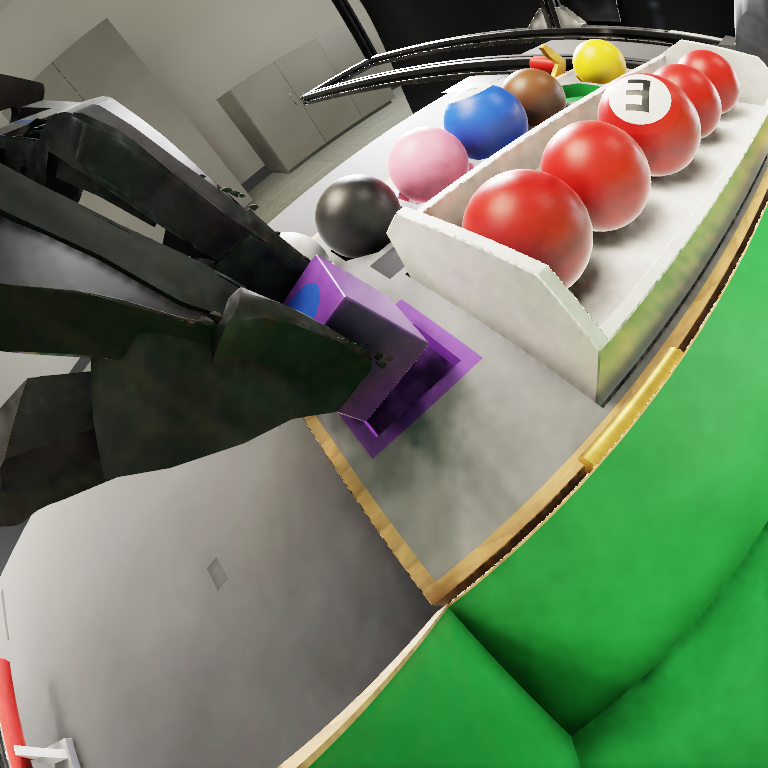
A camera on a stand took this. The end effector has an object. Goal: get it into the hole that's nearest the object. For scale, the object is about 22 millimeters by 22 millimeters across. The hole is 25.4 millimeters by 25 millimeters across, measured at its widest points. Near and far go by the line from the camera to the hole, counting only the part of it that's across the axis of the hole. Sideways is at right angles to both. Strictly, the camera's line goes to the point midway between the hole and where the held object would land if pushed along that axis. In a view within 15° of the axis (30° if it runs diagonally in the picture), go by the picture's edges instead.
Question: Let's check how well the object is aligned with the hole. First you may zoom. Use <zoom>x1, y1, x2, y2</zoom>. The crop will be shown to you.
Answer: <zoom>280, 220, 550, 490</zoom>
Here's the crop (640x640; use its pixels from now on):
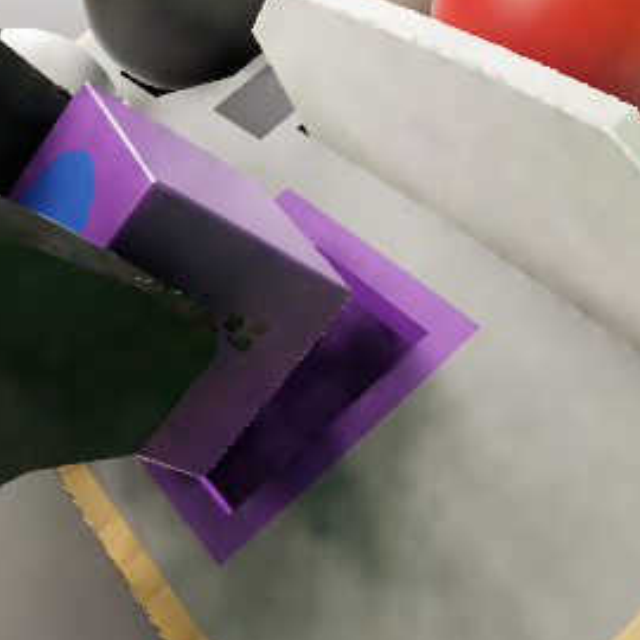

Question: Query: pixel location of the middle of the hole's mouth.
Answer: [257, 352]

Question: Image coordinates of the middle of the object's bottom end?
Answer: [233, 323]

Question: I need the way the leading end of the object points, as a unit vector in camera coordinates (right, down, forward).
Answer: [0.71, 0.30, 0.63]

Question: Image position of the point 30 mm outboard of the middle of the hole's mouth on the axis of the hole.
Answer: [97, 145]

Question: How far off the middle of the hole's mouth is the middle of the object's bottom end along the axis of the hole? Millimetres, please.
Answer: 5.7 mm

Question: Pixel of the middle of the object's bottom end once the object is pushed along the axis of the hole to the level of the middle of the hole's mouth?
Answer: [258, 355]

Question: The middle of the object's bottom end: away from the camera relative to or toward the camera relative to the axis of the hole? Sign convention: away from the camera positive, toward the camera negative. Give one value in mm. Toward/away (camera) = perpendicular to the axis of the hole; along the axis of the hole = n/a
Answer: -0.4

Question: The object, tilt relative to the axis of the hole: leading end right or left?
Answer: Right

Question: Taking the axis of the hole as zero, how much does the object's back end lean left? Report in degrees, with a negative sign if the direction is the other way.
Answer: 21

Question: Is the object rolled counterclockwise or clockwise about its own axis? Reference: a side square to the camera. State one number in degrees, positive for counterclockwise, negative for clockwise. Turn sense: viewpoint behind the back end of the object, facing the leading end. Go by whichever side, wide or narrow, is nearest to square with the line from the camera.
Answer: -20

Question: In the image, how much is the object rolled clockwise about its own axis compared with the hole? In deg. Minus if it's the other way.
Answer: 7
